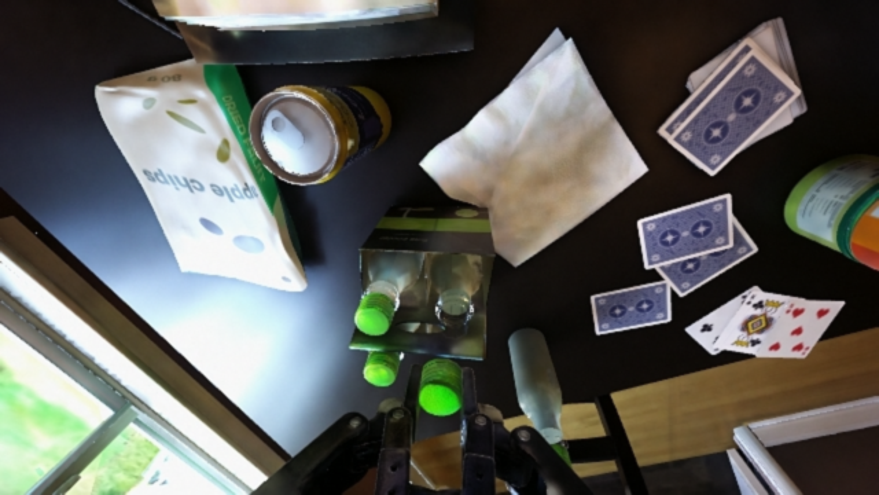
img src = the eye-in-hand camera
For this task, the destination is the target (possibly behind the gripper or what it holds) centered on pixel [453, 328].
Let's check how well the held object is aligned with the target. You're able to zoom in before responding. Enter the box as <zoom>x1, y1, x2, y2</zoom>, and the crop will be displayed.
<zoom>370, 280, 510, 420</zoom>
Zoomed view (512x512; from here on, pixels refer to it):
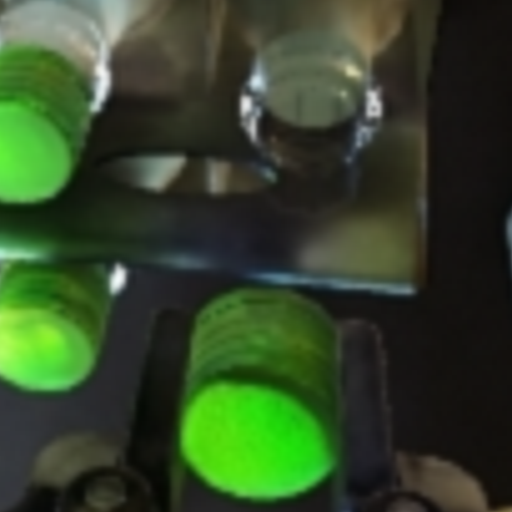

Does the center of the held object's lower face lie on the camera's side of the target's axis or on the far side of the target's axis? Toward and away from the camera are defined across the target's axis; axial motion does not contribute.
far side

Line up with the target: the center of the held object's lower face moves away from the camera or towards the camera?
towards

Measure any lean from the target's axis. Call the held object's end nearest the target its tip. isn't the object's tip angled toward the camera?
no

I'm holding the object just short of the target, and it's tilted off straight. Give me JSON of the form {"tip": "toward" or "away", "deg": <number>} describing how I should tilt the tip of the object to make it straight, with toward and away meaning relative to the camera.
{"tip": "toward", "deg": 7}

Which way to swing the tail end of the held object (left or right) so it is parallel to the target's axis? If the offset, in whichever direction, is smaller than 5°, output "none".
none
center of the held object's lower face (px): (264,351)
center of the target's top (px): (307,176)
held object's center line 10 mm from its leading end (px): (262,398)
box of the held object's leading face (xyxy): [185, 285, 343, 415]
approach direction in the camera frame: [0.07, -0.45, 0.89]
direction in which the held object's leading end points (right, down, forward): [0.04, -0.33, 0.94]
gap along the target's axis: 38.6 mm
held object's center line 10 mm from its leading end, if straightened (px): (260,404)
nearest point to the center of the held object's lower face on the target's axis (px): (298,339)
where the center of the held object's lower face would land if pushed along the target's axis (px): (277,188)
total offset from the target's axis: 6.4 mm
